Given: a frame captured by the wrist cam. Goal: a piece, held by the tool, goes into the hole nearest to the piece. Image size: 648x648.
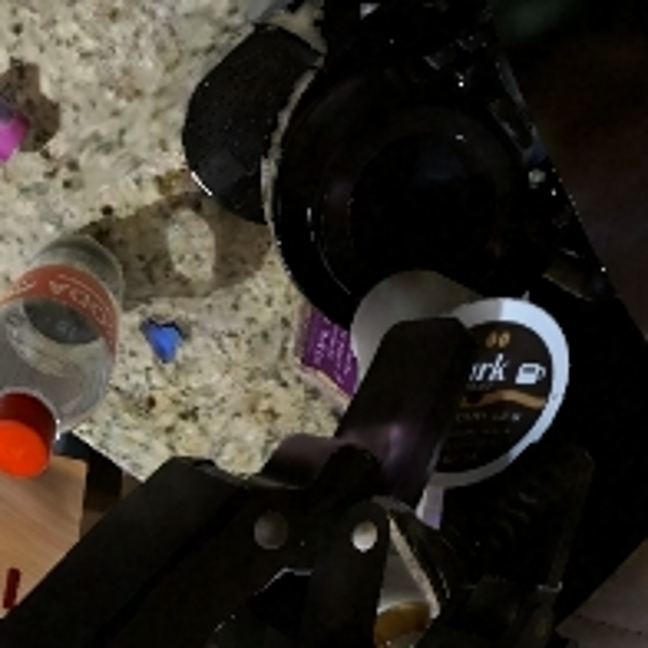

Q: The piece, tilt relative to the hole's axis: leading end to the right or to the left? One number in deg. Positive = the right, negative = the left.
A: 0
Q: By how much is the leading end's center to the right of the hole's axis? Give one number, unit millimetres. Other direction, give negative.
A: -6.6
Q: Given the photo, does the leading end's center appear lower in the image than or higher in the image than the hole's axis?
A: lower
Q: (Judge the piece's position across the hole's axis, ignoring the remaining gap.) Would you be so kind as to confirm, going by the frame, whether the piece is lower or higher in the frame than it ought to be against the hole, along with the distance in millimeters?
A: Lower, 33.0 mm
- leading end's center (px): (409, 327)
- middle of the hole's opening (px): (427, 213)
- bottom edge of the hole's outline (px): (425, 290)
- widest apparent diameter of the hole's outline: 162 px
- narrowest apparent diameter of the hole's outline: 142 px
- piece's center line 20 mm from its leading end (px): (438, 357)
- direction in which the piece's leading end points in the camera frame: [-0.34, -0.22, 0.91]
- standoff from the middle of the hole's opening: 3.7 mm
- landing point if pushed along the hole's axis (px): (404, 322)
